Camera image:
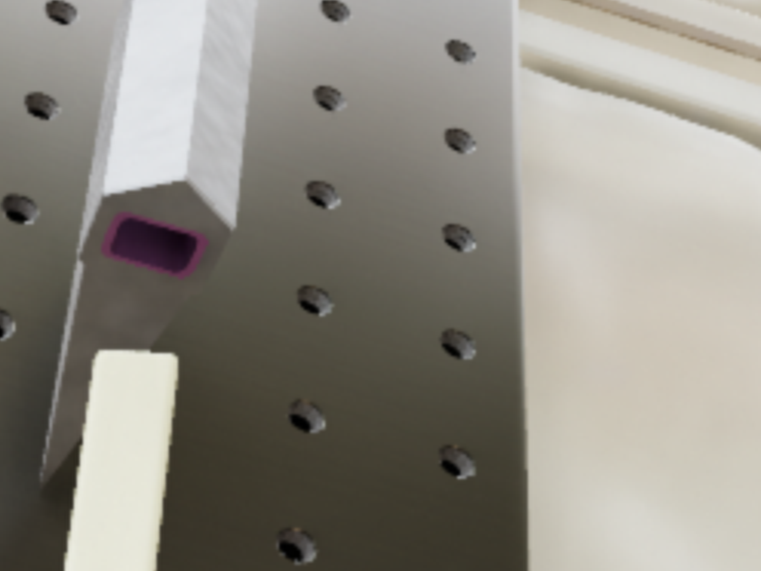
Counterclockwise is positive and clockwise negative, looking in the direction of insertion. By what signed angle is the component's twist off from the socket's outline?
+15°

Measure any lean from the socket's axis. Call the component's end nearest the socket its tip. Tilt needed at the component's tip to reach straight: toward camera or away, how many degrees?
Away, 3°

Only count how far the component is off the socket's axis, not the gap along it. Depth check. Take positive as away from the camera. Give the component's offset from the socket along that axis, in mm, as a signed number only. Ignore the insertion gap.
-9

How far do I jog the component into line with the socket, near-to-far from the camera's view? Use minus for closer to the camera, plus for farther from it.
+9 mm
